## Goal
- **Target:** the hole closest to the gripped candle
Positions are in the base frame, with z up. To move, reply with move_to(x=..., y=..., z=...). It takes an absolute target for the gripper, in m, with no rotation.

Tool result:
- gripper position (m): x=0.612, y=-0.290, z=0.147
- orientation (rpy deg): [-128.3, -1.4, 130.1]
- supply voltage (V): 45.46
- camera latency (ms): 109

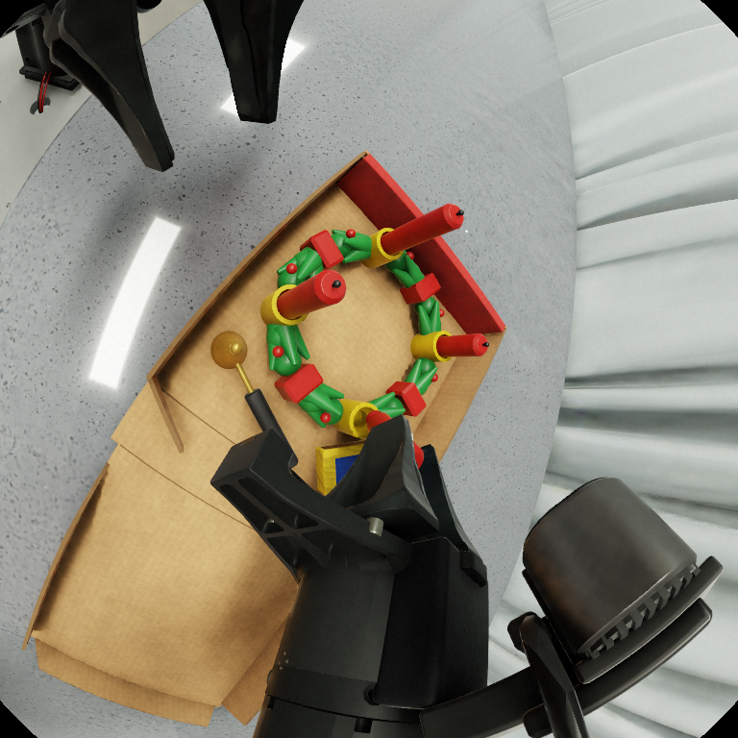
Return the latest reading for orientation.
[-128.3, -1.4, 130.1]
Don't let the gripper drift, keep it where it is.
move_to(x=0.612, y=-0.290, z=0.147)
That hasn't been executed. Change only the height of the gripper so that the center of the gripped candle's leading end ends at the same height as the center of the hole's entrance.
move_to(x=0.612, y=-0.290, z=0.142)
